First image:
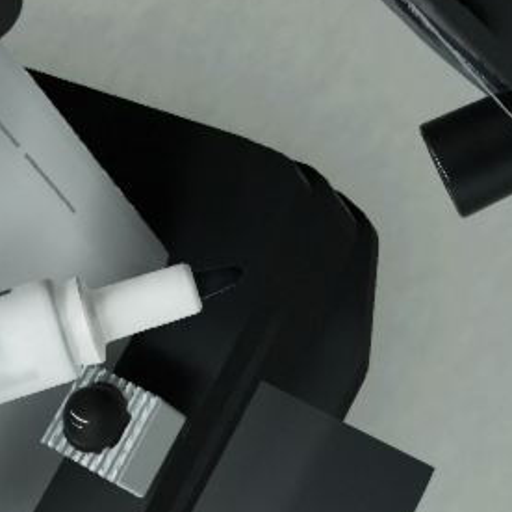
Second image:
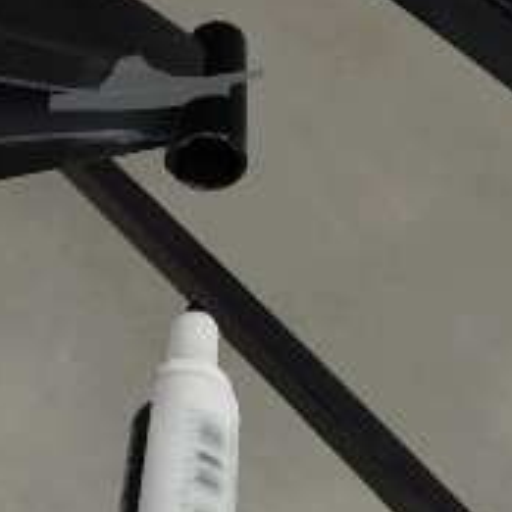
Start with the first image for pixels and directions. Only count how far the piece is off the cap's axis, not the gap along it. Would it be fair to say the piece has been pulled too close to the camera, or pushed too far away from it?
pushed
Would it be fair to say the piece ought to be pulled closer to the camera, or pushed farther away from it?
pulled
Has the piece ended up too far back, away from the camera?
Yes
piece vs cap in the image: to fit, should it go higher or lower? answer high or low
high
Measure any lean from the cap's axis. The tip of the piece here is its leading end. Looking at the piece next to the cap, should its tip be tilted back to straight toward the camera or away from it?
Its tip should be tilted back toward the camera.
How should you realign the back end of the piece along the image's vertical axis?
Tilt it down
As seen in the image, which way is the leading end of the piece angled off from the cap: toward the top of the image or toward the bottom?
bottom
